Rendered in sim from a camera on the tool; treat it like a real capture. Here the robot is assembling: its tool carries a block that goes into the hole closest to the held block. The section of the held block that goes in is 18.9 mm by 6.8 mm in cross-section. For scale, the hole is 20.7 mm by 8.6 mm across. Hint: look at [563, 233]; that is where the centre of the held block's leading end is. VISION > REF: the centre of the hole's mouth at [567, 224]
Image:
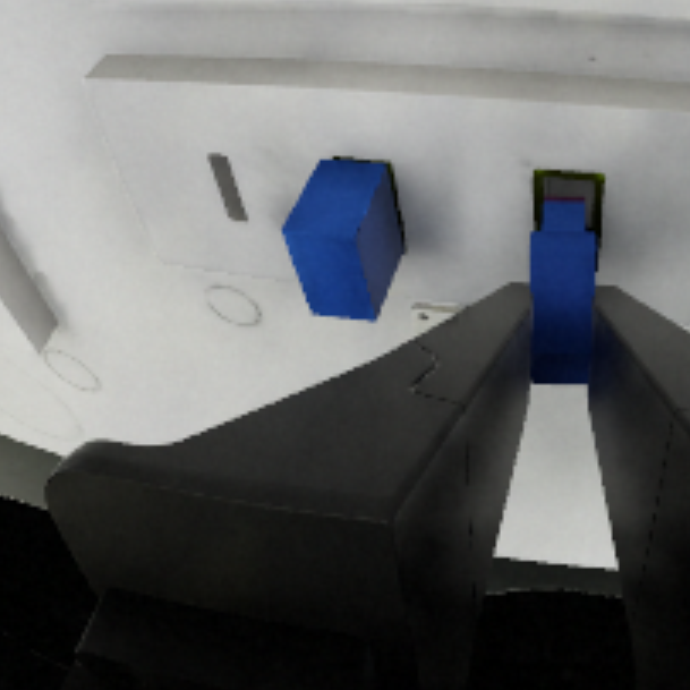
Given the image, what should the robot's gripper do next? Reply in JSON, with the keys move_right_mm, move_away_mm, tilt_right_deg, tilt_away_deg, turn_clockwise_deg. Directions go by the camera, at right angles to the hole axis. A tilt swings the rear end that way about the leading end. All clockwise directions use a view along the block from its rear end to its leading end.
{"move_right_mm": 0.4, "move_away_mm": 0.1, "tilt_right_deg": -6, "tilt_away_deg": -5, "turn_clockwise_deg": -1}
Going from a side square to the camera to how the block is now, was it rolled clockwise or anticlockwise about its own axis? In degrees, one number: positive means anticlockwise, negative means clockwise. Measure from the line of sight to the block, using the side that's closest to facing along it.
0
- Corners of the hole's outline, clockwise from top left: [542, 176], [594, 180], [590, 267], [542, 263]
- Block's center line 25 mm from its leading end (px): [560, 361]
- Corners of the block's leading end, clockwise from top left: [544, 195], [585, 196], [581, 267], [544, 266]
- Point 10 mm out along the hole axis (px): [560, 267]
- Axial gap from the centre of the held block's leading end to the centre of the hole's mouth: 0.23 cm
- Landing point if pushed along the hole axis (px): [565, 223]
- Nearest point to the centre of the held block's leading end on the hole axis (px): [566, 234]
